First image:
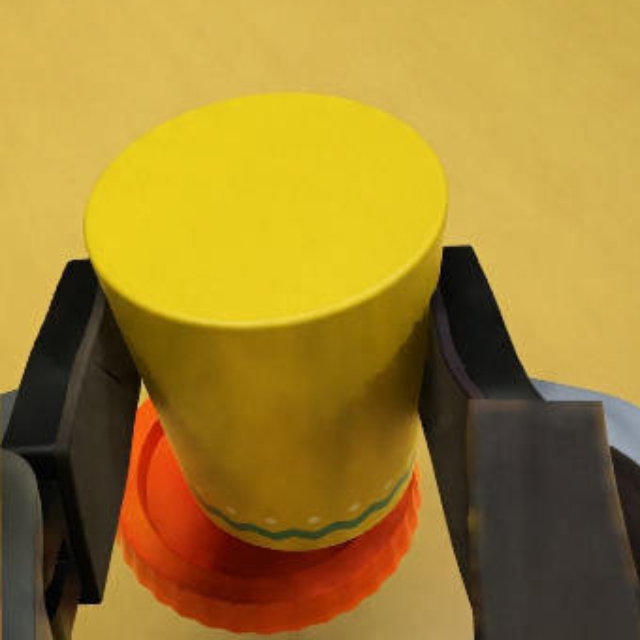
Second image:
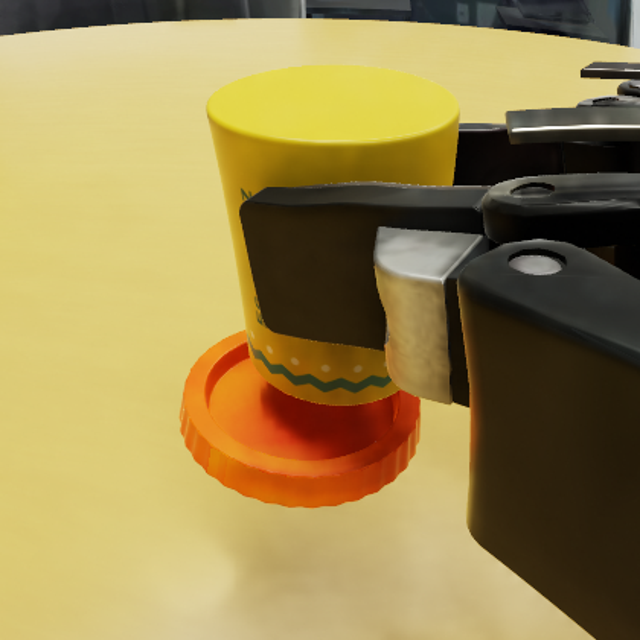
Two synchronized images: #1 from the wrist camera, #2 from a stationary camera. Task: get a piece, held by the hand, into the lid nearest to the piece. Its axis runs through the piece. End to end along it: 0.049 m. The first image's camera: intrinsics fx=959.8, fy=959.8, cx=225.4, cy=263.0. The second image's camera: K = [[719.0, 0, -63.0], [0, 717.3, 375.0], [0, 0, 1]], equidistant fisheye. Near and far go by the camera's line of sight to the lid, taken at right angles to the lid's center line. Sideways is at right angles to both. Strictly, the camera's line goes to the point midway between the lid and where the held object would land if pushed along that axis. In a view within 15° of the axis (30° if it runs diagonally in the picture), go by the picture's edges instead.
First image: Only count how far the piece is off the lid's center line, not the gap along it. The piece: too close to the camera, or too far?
Too close
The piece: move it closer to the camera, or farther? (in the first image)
Farther
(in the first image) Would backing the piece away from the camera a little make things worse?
No
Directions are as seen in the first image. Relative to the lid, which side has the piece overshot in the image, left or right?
Right
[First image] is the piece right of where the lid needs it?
yes
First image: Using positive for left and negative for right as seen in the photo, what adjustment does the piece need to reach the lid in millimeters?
+6.0 mm
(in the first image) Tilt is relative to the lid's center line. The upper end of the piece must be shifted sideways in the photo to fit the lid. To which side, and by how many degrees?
Right, 2°
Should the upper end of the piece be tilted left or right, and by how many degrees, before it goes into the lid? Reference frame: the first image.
Right, 2 degrees
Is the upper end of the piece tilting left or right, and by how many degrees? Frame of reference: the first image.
Left, 2 degrees
